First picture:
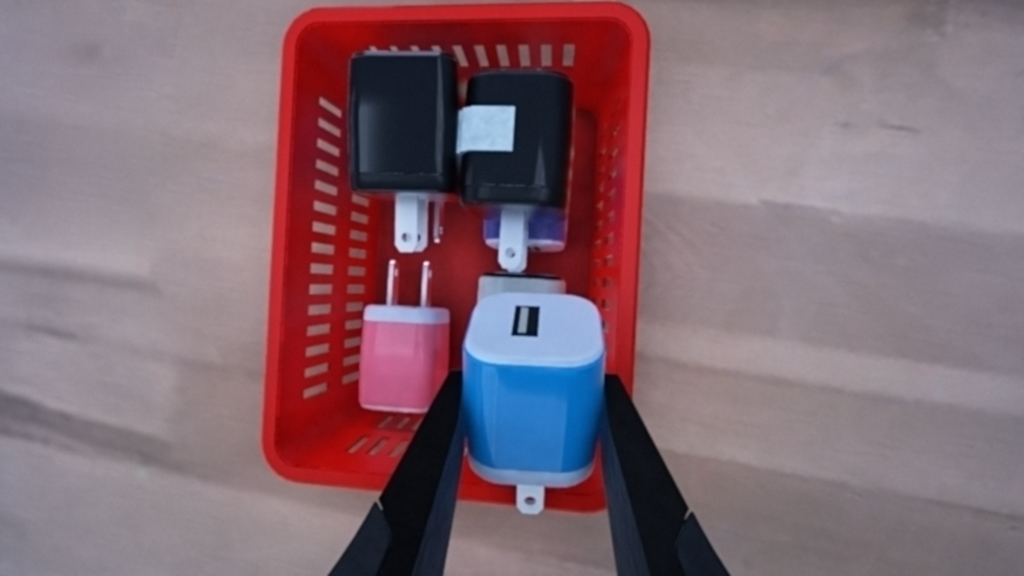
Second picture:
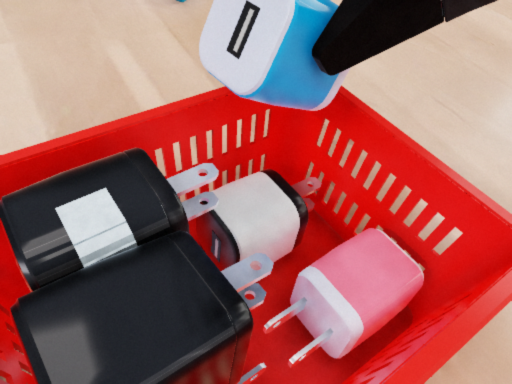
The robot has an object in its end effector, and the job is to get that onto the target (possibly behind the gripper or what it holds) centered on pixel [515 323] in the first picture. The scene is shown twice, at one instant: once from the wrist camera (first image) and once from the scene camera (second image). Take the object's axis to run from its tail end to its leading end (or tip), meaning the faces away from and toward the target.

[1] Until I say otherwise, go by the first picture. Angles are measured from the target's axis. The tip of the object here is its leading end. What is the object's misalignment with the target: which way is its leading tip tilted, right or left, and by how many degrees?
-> Left, 3 degrees
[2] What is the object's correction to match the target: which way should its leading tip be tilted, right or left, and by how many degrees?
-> Right, 3 degrees
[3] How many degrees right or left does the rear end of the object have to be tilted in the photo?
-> 3° left.
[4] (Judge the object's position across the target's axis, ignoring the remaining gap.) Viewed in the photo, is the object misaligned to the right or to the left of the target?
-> Right
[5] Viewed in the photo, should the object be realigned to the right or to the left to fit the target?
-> Left
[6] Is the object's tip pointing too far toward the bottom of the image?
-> No
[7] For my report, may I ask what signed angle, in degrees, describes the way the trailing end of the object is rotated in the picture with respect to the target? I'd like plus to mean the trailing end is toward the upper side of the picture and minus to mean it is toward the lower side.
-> -29°
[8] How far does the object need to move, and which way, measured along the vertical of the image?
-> 4.2 mm toward the top
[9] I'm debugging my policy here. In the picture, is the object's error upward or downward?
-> Downward
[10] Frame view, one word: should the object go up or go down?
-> up
